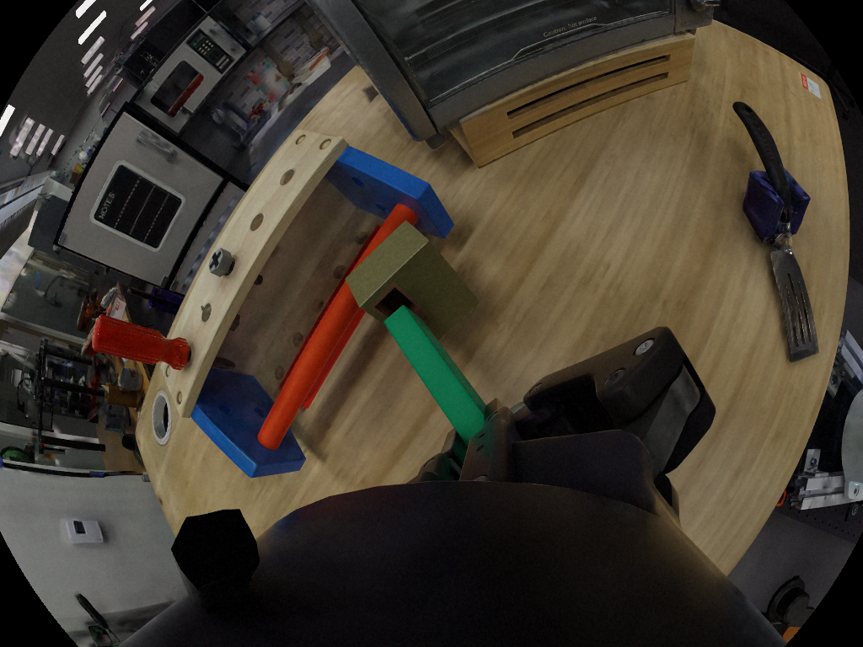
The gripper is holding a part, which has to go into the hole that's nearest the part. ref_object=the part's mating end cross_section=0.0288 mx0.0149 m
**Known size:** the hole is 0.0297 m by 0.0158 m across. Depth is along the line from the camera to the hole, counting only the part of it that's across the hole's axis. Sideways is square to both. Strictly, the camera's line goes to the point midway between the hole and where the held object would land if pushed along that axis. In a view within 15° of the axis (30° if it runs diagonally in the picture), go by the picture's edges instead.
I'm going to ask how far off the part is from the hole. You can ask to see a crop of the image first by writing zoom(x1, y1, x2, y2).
zoom(330, 220, 570, 460)
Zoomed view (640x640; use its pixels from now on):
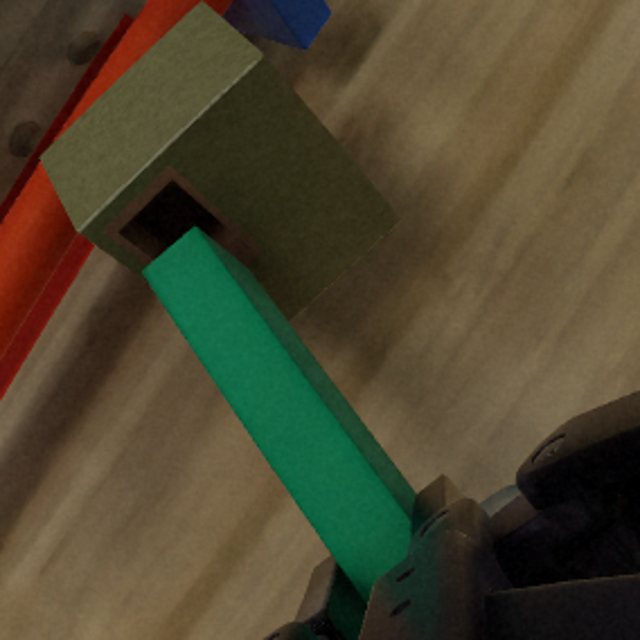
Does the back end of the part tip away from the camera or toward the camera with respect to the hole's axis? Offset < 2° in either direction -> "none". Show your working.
Leading end at (197, 269)
50 mm back along its center line: (327, 452)
If it were straight, that would be at (307, 430)
The difference has a component of 37.8 px away from the camera
At about 2.85 px/mm, that's 37.8 / 2.85 = 13.3 mm
Its back end leans asin(13.3 / 50) = 15° that way, so its leading end points toward the camera
Final answer: Away
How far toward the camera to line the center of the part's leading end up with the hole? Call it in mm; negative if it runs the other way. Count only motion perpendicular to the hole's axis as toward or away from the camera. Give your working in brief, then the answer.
Leading end at (197, 269), hole at (186, 240)
Gap along the axis ≈ 4.2 mm
Pushed straight in, it lands at (189, 258)
Its miss has a component of 16.5 px away from the camera
Scale that way ≈ 3.37 px/mm
Offset = 16.5 / 3.37 = 4.9 mm
Final answer: +4.9
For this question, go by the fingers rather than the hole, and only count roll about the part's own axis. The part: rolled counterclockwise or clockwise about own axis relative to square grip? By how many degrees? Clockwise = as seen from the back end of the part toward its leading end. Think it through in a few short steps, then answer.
Across its leading end, its midline runs from (171, 291) to (223, 247)
Square in the fingers, that would run from (172, 291) to (223, 247)
So it's rolled about 1° clockwise
Final answer: 1° clockwise
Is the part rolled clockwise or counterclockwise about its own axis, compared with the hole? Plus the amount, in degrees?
2° clockwise
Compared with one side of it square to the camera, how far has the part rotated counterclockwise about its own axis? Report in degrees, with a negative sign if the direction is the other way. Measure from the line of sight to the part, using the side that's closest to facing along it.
+10
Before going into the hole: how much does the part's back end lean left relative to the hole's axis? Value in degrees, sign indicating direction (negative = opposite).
-1
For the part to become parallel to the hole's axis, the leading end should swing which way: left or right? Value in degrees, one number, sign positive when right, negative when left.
+1
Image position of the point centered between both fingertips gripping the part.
(414, 565)
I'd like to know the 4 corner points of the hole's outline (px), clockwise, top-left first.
(117, 232), (172, 179), (250, 248), (199, 295)
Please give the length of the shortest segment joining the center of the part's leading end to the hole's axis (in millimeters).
5.2
